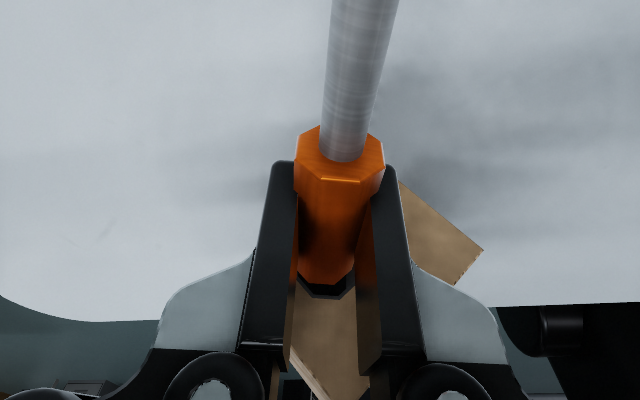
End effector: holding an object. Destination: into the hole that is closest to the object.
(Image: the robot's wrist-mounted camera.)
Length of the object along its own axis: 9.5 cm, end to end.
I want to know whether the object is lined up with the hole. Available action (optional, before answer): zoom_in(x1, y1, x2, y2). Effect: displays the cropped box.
zoom_in(150, 80, 420, 350)
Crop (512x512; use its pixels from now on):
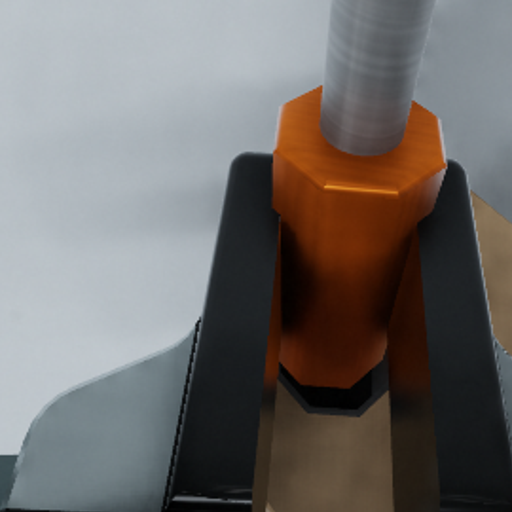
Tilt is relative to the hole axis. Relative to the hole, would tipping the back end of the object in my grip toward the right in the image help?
Yes
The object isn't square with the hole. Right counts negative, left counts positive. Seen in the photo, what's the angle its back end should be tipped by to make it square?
-2°
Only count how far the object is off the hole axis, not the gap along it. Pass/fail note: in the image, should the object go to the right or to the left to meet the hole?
To the right
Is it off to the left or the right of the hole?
left
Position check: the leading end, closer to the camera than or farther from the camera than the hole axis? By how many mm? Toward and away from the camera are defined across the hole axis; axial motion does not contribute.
2.0 mm closer
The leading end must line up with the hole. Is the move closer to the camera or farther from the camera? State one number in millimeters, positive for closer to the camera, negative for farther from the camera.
-2.0
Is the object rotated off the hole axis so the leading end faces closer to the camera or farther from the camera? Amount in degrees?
6 deg closer
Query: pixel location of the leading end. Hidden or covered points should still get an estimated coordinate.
(326, 338)
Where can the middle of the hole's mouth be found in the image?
(335, 354)
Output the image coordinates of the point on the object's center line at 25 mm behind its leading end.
(344, 229)
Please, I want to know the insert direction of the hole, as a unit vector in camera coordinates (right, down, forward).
[-0.09, 0.55, 0.83]
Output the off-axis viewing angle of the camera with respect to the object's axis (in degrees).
30
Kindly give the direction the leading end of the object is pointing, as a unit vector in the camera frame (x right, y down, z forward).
[-0.08, 0.64, 0.76]
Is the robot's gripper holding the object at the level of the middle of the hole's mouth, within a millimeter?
No
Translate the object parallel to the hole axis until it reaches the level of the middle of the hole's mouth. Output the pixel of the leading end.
(320, 362)
